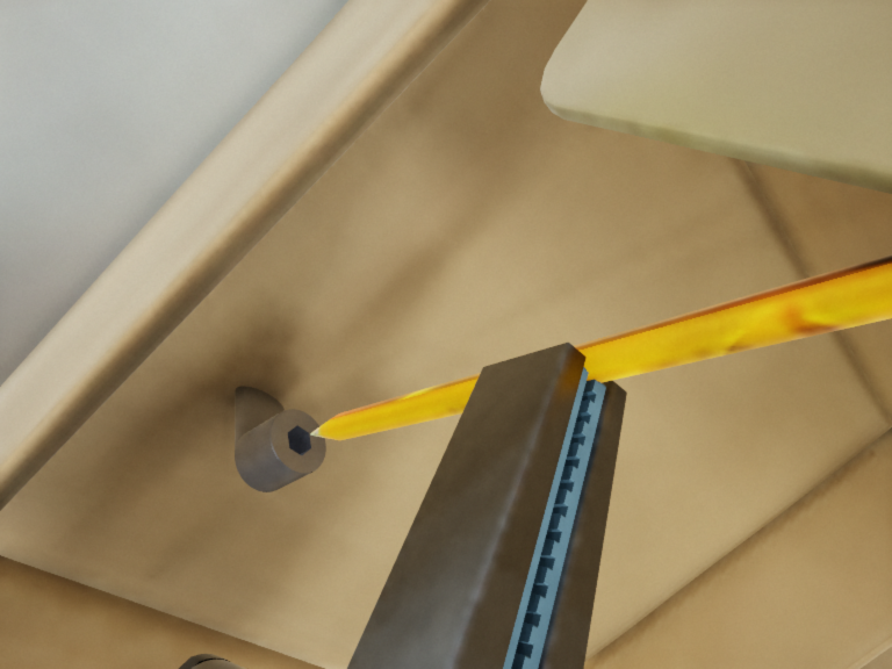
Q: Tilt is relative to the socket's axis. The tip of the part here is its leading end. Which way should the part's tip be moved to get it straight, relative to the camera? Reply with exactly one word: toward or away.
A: toward
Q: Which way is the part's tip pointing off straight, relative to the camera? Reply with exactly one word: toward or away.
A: away
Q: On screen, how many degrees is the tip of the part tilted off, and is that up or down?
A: 7°, up
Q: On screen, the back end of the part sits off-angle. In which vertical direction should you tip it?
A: Up
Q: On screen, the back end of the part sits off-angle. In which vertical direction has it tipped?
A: Down
